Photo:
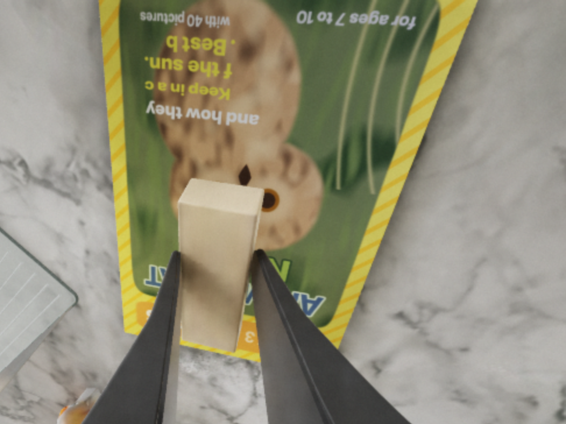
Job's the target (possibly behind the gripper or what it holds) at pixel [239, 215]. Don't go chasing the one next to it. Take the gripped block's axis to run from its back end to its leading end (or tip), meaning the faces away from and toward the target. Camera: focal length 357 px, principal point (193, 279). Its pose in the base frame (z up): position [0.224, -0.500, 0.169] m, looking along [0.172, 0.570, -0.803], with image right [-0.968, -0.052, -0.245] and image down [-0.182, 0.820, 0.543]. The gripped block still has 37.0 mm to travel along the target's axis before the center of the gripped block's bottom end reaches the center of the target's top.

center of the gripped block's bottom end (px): (220, 264)
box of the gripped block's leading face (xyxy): [190, 176, 265, 327]
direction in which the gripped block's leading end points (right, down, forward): [0.27, -0.68, 0.68]
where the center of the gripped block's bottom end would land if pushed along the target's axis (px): (234, 225)
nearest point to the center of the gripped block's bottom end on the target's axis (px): (226, 253)
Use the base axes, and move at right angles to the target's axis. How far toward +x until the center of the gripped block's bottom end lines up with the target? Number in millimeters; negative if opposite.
-1.8
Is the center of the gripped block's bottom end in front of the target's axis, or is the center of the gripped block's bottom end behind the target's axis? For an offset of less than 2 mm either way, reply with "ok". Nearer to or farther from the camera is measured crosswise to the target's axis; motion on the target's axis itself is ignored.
behind
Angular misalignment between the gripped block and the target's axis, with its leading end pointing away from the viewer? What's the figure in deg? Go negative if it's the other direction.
-10.8
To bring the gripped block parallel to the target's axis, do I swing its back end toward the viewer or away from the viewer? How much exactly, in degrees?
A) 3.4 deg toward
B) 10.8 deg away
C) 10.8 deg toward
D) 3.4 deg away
C
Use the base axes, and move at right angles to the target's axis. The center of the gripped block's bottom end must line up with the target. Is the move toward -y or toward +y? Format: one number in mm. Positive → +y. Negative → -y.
-5.5
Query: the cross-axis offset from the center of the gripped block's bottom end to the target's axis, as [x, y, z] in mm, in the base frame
[-1.8, -5.5, 0.0]
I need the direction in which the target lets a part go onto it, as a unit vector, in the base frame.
[0.00, 0.00, -1.00]
